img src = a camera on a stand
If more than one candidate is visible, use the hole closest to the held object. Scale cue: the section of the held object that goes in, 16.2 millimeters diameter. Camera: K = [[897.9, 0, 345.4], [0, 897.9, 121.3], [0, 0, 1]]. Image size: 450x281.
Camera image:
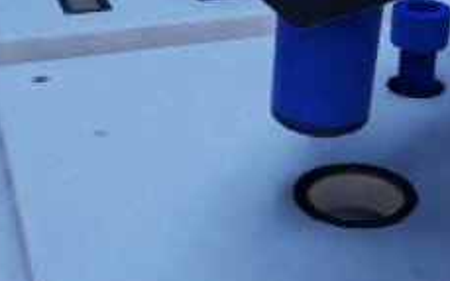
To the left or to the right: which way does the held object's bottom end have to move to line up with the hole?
Right
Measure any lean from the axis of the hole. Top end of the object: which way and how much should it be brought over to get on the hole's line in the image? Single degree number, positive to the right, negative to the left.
-3°
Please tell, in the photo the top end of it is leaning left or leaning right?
right
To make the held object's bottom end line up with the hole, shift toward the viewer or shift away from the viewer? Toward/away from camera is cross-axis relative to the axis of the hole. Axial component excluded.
Away
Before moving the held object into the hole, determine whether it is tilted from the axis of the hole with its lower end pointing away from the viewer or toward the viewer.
Away
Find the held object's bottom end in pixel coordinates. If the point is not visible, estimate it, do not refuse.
(319, 113)
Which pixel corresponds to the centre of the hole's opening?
(356, 194)
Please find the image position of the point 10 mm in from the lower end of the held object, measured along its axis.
(325, 58)
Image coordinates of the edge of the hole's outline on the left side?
(307, 191)
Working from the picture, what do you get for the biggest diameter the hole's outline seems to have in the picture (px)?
97 px
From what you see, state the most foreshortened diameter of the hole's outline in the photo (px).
50 px
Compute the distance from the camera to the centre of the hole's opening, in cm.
15.8 cm
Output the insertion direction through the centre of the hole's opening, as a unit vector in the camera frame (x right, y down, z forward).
[-0.05, 0.89, 0.45]
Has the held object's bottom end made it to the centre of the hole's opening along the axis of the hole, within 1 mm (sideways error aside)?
No
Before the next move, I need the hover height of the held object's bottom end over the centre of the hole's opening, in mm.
17.4 mm
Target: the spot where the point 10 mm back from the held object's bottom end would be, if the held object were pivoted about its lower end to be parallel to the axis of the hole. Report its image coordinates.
(321, 56)
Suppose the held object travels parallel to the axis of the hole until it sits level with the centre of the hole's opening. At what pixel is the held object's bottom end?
(316, 204)
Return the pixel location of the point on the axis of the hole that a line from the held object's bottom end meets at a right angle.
(361, 105)
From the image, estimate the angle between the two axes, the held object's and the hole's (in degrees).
5 deg
